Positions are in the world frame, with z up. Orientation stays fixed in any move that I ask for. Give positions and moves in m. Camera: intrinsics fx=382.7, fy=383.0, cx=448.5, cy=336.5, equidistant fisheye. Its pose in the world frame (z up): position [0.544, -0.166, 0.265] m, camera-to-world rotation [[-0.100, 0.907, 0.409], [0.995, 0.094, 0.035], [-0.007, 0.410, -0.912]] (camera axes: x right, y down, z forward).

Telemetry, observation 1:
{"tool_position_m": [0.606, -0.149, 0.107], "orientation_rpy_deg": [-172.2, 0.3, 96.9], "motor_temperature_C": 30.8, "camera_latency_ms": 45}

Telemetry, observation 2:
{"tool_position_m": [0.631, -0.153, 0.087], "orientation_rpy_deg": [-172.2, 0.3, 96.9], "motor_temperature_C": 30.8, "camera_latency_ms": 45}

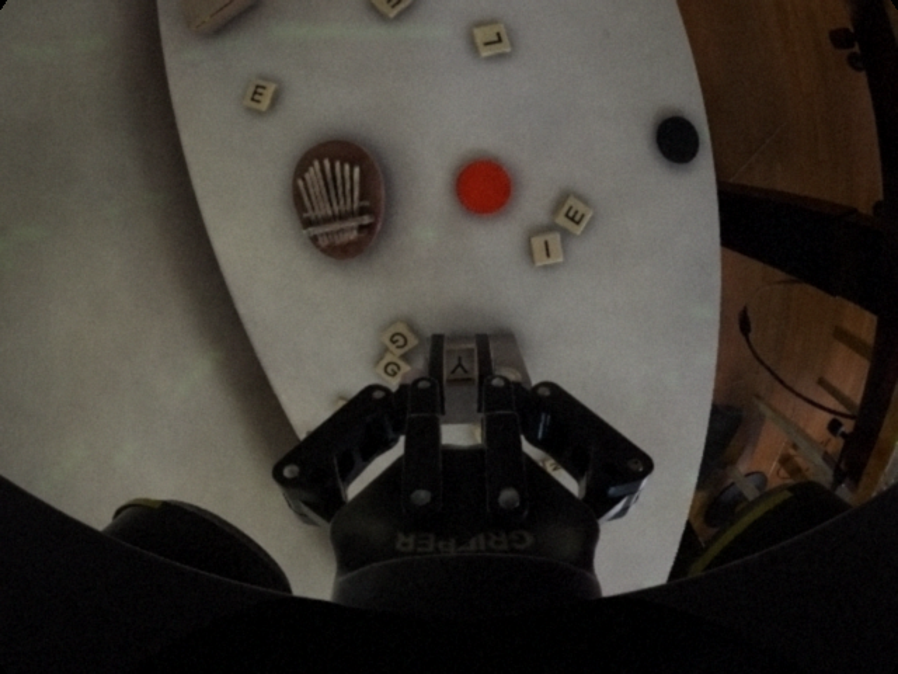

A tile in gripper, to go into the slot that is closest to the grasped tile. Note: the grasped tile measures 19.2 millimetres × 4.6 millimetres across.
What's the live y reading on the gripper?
-0.153 m
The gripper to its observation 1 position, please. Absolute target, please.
[0.606, -0.149, 0.107]
